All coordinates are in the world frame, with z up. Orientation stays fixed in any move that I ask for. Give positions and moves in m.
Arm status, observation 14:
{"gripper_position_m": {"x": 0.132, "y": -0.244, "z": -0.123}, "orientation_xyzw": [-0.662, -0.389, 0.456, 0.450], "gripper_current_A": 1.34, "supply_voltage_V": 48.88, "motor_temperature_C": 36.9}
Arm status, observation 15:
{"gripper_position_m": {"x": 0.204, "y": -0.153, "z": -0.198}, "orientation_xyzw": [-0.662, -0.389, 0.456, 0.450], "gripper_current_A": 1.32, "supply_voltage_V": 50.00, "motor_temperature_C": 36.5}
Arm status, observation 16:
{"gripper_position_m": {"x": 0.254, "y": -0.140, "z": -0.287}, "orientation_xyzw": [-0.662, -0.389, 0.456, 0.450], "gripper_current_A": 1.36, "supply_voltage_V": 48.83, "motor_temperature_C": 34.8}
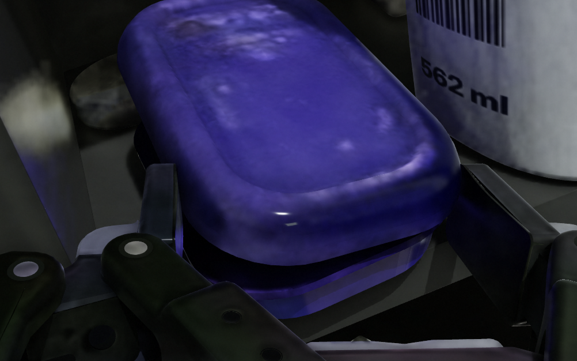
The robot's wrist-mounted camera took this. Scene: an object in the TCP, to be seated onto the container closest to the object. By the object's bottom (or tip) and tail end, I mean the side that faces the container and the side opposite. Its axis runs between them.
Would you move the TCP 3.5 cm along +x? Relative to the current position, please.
{"x": 0.035, "y": 0.000, "z": 0.000}
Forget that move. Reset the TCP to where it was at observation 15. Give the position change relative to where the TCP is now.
{"x": -0.050, "y": -0.013, "z": 0.089}
